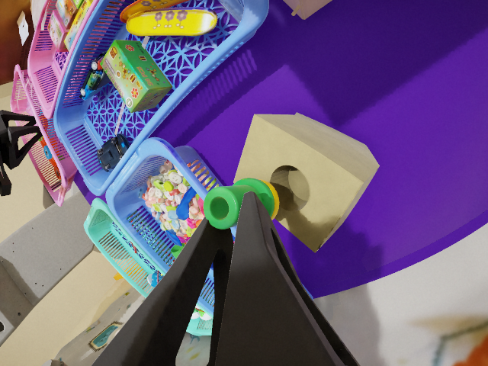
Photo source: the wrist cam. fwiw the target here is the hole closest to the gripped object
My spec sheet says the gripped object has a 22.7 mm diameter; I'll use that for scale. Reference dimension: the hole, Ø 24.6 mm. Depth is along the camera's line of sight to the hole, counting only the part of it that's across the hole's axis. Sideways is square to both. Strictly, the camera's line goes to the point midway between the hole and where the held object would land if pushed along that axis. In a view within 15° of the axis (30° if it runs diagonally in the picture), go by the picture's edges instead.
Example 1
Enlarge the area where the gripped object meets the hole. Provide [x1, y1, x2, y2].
[190, 90, 360, 260]
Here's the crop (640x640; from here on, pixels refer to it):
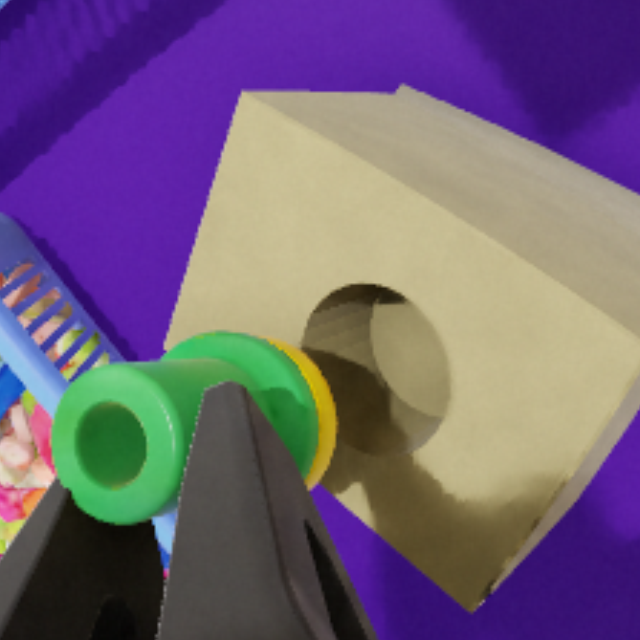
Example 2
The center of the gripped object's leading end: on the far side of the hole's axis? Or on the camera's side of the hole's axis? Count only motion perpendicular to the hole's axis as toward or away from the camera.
Far side
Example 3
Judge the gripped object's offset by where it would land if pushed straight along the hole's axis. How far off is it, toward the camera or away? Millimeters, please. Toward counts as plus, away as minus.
-6.7 mm
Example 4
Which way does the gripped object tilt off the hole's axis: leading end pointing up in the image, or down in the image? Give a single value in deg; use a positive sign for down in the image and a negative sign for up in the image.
6
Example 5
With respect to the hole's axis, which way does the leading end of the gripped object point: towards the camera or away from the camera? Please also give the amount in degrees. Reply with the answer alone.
Away, 21°
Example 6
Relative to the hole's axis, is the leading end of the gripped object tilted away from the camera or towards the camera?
Away
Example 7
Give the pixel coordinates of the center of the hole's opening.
[371, 371]
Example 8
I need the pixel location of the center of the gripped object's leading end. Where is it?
[254, 423]
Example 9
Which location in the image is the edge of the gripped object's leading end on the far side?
[183, 451]
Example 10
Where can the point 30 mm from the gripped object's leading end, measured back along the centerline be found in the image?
[117, 444]
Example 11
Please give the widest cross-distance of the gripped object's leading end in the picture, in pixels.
176 px
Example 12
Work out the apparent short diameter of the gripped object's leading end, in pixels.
158 px
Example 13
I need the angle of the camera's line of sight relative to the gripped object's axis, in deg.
26°
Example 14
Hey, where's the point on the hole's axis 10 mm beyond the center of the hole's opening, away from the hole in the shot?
[329, 391]
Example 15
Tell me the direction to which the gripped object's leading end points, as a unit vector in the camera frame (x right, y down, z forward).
[0.49, 0.01, 0.87]
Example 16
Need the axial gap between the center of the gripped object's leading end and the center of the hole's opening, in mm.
17.9 mm
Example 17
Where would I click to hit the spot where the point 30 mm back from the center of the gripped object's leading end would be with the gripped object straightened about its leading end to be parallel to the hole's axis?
[63, 506]
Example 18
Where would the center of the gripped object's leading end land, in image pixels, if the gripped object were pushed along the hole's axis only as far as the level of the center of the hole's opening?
[336, 386]
